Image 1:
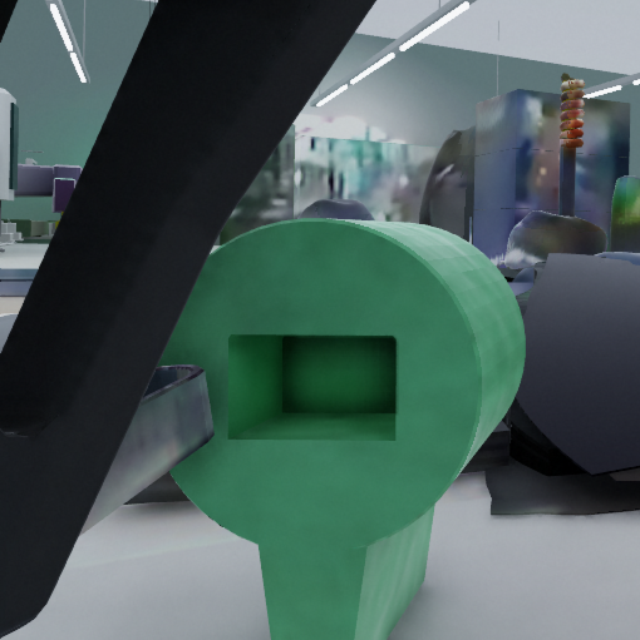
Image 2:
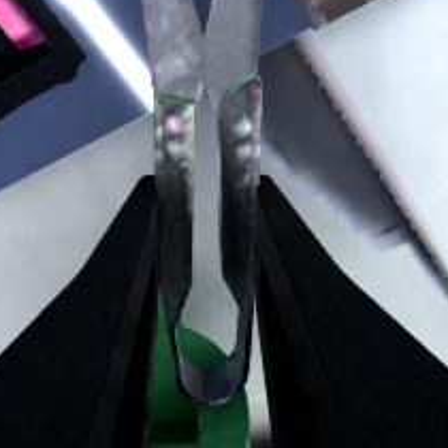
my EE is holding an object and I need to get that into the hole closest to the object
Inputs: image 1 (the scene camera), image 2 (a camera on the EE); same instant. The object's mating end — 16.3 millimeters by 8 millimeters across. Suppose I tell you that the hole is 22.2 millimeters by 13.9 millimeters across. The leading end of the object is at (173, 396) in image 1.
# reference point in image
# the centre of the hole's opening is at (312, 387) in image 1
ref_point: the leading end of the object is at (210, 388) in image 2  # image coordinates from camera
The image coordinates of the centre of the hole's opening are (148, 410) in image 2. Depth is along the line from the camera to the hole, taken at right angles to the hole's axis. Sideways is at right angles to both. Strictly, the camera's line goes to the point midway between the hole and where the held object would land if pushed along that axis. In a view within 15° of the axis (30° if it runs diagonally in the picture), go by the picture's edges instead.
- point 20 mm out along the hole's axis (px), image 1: (231, 424)
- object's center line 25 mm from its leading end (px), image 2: (209, 296)
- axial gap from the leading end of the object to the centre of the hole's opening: 0.76 cm
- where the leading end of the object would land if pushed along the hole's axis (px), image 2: (210, 411)
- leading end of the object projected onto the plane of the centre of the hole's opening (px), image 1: (208, 385)
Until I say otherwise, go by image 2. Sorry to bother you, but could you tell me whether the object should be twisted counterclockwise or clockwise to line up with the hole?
Clockwise
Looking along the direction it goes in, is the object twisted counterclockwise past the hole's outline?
Yes.
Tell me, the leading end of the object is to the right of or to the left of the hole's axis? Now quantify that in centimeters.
1.37 cm right
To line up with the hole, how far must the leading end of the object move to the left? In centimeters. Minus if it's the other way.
1.37
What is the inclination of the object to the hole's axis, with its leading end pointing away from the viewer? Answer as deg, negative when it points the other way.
-4
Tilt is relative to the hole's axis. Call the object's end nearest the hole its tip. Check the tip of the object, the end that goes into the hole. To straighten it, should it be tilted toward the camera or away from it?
Away from it
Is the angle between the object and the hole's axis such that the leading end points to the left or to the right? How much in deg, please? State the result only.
0 degrees
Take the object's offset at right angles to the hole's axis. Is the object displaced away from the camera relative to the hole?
No
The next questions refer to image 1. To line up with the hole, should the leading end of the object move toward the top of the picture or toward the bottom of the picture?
down
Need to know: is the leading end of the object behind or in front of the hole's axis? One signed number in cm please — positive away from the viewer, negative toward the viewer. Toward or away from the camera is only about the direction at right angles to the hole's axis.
1.26
